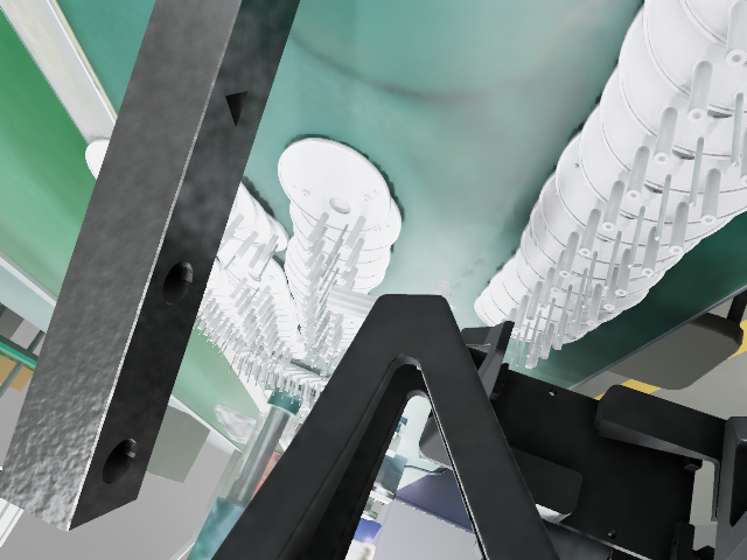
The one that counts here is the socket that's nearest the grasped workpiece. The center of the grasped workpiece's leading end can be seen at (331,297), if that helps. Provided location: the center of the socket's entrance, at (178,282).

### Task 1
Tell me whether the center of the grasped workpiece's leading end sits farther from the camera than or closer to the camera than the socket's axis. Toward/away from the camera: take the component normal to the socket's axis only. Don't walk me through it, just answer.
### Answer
farther
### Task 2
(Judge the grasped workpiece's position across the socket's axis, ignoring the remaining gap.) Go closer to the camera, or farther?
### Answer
Closer.
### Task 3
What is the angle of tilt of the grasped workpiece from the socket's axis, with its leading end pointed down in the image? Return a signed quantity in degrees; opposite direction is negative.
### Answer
+3
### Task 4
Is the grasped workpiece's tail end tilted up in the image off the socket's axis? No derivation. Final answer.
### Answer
yes
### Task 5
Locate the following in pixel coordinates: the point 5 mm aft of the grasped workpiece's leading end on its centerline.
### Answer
(350,302)
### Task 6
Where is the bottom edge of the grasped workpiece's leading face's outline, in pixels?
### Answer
(327,309)
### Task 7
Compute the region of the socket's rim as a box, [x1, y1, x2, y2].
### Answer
[162, 260, 192, 304]
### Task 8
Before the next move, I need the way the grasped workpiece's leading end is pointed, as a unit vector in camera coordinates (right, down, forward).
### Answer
[-0.94, -0.24, 0.25]
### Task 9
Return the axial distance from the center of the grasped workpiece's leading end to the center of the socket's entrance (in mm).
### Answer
35.7
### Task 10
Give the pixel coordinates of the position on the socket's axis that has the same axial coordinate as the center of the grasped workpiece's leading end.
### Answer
(310,330)
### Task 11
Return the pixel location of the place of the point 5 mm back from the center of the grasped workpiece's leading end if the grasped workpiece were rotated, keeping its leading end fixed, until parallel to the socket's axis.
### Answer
(350,304)
